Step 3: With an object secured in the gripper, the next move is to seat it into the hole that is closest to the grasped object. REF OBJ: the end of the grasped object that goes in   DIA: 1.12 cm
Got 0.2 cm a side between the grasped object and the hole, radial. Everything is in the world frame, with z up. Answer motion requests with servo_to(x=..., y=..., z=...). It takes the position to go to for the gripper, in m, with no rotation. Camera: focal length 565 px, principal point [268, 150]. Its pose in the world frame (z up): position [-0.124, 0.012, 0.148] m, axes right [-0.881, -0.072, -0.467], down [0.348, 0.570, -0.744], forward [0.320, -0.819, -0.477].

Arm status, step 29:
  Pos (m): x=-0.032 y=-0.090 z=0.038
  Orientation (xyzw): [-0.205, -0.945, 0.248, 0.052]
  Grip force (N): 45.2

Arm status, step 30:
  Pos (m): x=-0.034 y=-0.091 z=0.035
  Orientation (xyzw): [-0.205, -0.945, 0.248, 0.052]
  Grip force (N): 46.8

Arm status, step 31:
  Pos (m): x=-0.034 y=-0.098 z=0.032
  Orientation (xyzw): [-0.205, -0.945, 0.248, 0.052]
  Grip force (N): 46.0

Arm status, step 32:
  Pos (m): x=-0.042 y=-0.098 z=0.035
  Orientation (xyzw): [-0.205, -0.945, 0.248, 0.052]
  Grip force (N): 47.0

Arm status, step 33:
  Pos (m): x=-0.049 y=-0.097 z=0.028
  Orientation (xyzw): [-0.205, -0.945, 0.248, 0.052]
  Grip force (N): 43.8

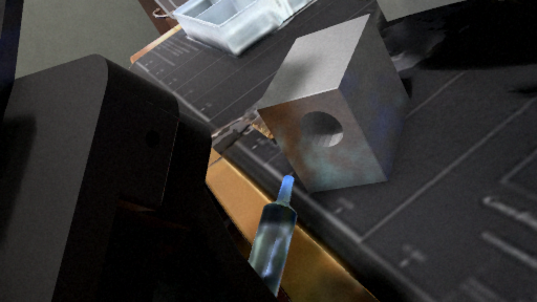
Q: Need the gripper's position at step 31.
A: x=-0.034 y=-0.098 z=0.032
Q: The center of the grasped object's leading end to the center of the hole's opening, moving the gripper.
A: servo_to(x=-0.062, y=-0.111, z=0.032)
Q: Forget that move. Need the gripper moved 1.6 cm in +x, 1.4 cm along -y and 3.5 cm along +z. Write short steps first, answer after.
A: Now at x=-0.049 y=-0.097 z=0.028
Move by x=0.016 y=-0.014 z=0.035
x: -0.049 + 0.016 = -0.033
y: -0.097 - 0.014 = -0.111
z: 0.028 + 0.035 = 0.063
Answer: servo_to(x=-0.033, y=-0.111, z=0.063)
